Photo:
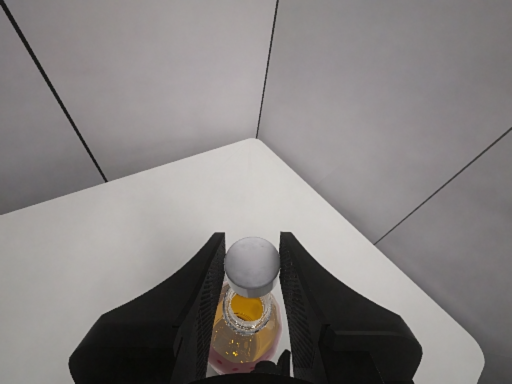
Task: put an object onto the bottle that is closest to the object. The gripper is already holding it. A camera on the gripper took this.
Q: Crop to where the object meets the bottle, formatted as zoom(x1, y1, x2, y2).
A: zoom(150, 190, 320, 360)
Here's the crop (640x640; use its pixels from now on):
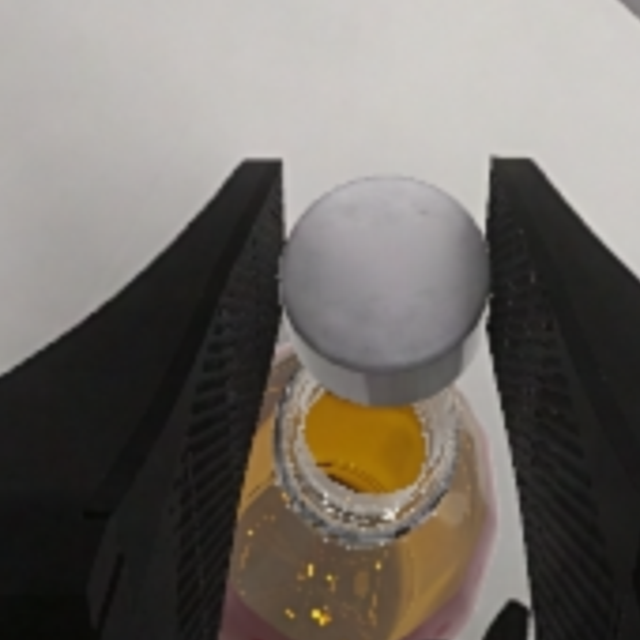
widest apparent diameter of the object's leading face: 201 px
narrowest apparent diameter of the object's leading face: 191 px
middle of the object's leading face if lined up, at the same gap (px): [381, 390]
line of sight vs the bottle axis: 15.8 degrees
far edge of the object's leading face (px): [416, 220]

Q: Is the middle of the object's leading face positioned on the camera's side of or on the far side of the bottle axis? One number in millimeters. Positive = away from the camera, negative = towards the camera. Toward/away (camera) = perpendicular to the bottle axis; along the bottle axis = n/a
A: 11.9

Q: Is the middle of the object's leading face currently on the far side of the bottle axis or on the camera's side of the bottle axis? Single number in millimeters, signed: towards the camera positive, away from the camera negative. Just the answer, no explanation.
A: -11.9
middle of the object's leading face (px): [387, 303]
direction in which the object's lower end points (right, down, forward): [0.01, 0.73, 0.69]
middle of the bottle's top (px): [376, 406]
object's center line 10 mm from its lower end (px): [385, 270]
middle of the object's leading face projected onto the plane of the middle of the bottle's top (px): [381, 321]

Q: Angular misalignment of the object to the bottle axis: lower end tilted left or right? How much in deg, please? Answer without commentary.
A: right, 9.4 degrees

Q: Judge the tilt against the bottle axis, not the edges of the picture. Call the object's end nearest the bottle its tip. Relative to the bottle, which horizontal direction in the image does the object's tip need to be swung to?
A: Left
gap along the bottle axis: 7.6 mm
